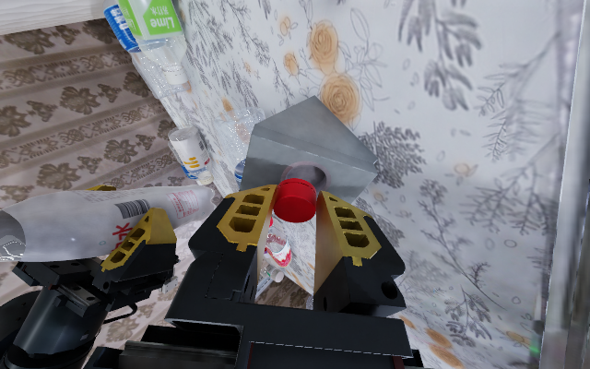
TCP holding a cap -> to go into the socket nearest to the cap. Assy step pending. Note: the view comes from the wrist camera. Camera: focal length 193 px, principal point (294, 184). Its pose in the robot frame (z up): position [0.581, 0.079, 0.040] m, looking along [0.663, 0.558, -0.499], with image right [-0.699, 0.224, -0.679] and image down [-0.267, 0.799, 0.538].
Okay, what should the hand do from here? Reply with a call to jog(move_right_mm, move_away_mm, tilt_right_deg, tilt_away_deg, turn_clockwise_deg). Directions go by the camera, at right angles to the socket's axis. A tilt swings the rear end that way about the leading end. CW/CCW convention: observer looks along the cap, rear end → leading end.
jog(7.2, 7.7, 3, 0, 0)
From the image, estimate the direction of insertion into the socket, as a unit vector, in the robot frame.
[0.63, -0.16, -0.76]
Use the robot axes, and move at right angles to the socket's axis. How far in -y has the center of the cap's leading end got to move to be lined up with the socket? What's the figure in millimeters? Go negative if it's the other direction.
-9.0
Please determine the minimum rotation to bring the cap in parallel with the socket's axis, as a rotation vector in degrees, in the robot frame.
[-1, -3, 0]
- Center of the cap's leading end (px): (296, 192)
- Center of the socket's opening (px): (305, 181)
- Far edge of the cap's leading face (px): (296, 205)
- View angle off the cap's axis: 47 deg
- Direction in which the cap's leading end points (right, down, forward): [0.10, -0.70, 0.71]
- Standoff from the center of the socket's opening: 20.5 mm
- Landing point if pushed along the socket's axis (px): (296, 174)
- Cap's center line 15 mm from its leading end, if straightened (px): (295, 209)
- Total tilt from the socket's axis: 3 deg
